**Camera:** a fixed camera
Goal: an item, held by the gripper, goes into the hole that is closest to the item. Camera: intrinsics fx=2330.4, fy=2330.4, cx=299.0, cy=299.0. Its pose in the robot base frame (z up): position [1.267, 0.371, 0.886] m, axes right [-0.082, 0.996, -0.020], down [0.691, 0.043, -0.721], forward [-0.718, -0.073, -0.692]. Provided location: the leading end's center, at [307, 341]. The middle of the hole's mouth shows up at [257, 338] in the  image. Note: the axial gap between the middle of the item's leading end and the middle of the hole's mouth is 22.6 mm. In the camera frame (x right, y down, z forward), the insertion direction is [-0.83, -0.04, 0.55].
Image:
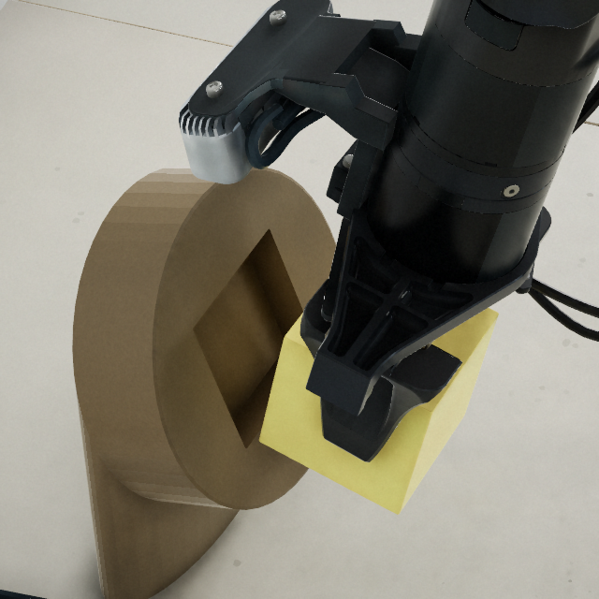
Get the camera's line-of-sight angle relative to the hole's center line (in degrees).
55°
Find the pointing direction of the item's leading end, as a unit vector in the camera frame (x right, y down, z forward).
[-0.87, -0.44, 0.21]
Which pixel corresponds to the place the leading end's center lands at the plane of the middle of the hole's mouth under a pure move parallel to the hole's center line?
[258, 338]
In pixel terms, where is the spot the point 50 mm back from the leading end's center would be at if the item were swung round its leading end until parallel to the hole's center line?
[421, 348]
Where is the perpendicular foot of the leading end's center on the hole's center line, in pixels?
[306, 341]
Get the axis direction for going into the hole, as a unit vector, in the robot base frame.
[-0.36, -0.87, -0.34]
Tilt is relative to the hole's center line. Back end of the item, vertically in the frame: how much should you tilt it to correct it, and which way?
23°, up
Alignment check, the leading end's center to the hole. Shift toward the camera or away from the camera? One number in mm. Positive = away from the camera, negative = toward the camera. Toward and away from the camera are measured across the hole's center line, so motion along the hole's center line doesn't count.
0
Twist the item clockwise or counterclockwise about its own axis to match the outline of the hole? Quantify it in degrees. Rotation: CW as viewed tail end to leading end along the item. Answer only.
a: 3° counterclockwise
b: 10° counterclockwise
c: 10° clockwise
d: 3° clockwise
a
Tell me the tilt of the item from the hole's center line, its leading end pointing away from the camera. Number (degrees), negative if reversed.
-21
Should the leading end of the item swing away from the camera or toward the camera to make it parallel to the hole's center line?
Away
